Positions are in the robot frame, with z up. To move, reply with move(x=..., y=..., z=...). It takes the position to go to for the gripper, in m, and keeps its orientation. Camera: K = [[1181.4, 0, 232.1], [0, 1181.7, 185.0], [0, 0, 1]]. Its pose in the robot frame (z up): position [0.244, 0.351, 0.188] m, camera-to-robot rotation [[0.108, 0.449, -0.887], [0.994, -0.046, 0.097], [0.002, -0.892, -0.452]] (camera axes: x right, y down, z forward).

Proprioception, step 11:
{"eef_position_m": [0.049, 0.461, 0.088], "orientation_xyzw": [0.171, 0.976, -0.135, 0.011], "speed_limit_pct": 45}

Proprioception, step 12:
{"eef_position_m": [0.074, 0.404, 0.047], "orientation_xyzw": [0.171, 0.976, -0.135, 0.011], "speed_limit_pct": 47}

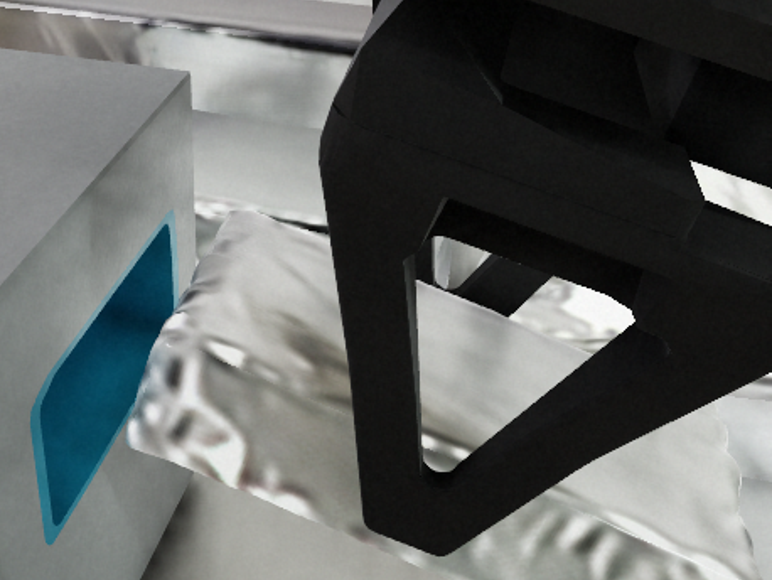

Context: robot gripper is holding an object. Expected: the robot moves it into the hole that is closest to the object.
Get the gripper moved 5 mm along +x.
move(x=0.079, y=0.404, z=0.047)
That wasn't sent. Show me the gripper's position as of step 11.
[0.049, 0.461, 0.088]
